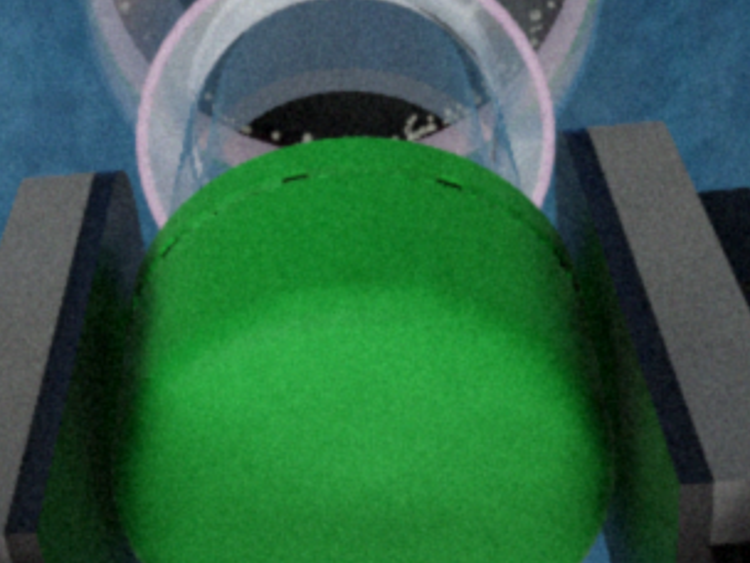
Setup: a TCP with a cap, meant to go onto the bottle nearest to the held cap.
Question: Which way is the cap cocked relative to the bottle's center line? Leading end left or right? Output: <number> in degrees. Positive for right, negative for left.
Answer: 0

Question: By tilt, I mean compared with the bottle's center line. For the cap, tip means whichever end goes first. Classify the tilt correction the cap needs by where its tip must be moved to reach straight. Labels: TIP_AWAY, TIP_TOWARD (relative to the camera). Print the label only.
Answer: TIP_AWAY

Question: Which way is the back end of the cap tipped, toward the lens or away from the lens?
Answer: Away from the lens

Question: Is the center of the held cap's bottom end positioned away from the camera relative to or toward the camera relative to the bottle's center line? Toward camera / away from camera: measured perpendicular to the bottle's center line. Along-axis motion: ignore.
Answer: Away

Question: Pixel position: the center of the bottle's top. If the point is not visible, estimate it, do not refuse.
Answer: (347, 240)

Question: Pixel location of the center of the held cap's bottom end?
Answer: (355, 331)

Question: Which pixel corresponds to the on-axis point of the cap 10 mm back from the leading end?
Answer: (359, 429)

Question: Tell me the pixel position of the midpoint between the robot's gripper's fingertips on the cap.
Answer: (354, 313)

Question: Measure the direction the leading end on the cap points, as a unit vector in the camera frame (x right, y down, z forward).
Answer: [0.01, -0.55, 0.83]

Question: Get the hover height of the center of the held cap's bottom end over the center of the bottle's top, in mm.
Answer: 4.1

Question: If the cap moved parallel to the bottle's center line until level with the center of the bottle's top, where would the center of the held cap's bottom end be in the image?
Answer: (354, 303)

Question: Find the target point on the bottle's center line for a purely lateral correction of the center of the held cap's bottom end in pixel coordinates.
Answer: (347, 266)
